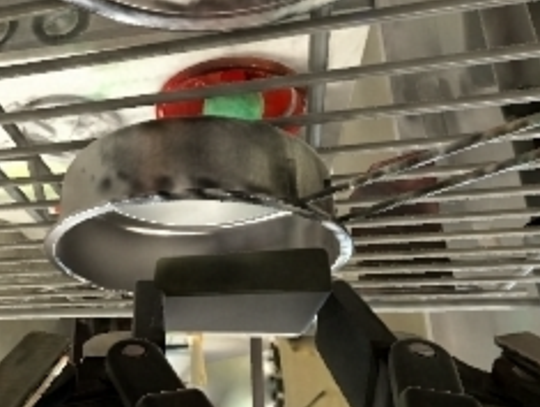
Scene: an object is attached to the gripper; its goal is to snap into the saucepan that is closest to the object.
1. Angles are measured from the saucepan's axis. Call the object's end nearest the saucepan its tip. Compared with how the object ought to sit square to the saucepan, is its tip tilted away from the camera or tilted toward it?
Away from the camera

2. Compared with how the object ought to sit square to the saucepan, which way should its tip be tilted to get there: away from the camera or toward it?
Toward it

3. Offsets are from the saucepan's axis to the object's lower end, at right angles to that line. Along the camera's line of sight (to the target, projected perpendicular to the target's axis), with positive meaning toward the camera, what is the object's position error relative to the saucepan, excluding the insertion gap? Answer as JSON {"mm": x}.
{"mm": 11.5}

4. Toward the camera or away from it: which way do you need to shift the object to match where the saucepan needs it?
Away

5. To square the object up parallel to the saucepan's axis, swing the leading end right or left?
right

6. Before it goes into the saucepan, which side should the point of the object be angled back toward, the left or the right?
It should be angled back toward the right.
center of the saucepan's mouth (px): [193, 261]
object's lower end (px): [238, 272]
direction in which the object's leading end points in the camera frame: [0.01, -0.87, 0.48]
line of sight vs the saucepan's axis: 70°
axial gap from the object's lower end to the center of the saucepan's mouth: 0.79 cm
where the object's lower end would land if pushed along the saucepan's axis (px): [237, 248]
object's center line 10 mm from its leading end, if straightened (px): [239, 304]
